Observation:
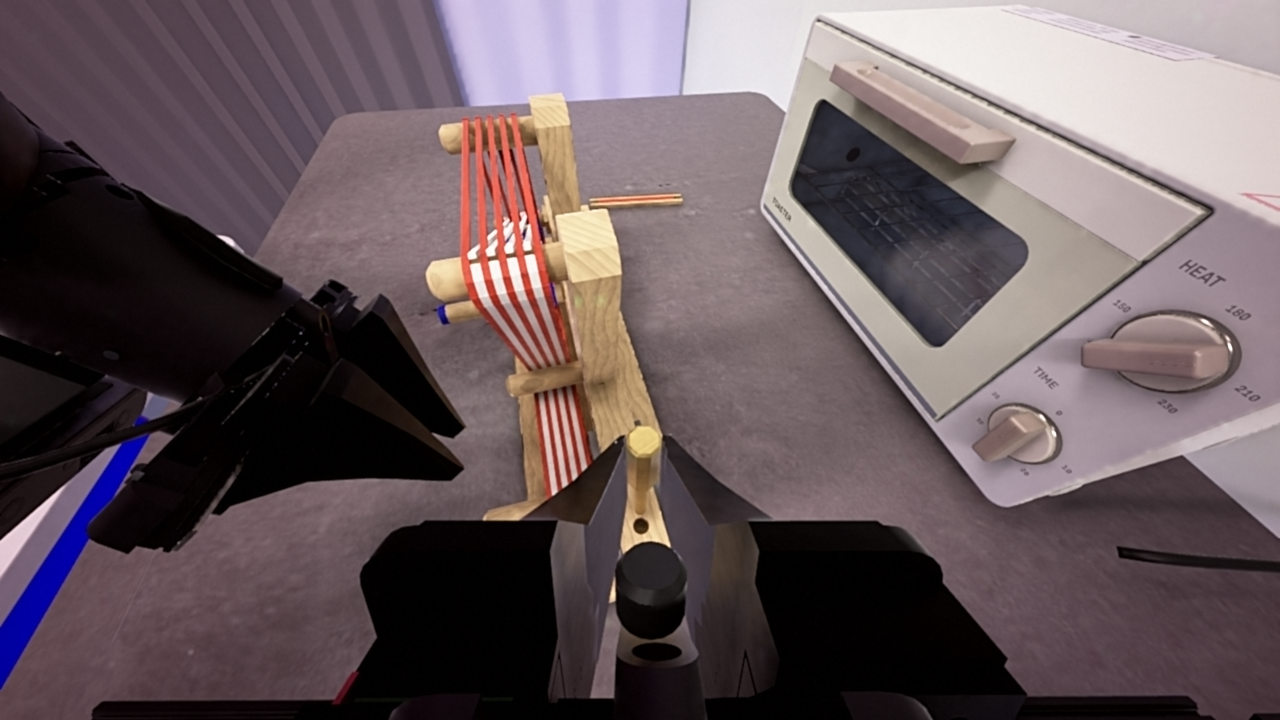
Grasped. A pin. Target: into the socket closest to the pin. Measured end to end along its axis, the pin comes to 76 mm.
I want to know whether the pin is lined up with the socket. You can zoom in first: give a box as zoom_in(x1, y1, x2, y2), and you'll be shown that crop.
zoom_in(580, 460, 680, 560)
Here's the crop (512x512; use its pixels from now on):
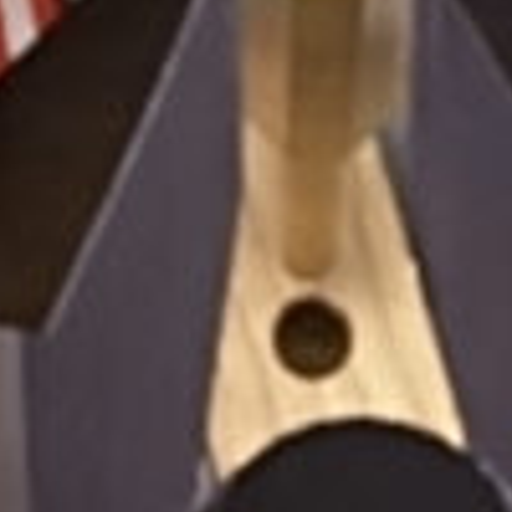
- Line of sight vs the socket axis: 14 degrees
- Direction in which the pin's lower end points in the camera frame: [-0.02, 0.61, 0.79]
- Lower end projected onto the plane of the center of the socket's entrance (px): [307, 256]
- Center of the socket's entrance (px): [312, 336]
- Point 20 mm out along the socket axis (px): [317, 274]
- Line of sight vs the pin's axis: 16 degrees
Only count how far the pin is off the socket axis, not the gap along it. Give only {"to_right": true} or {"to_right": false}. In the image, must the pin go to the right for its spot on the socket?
{"to_right": true}
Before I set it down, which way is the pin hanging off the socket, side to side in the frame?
Left
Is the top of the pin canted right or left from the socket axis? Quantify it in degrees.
0 degrees
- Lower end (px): [307, 254]
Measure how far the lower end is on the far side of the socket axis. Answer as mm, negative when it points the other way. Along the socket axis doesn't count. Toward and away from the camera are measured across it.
7
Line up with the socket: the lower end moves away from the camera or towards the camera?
Towards
